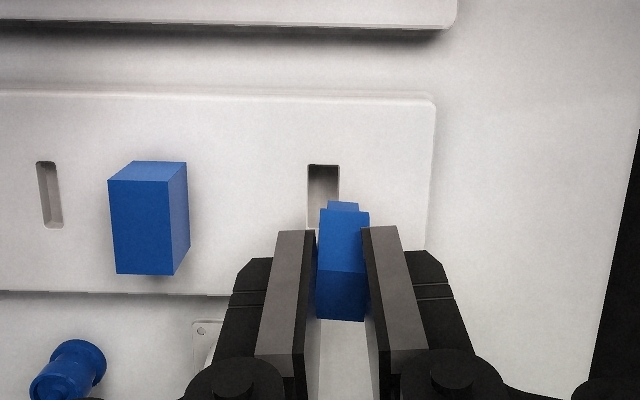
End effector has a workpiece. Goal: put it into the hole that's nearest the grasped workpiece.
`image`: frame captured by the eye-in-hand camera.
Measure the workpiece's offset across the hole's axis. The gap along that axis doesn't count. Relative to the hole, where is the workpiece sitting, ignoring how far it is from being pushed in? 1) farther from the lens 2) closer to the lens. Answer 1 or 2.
1

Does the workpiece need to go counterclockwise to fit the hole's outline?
Yes

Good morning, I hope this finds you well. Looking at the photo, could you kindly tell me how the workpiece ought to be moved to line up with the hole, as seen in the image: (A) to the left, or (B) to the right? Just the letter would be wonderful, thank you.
A

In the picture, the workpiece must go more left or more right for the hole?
More left
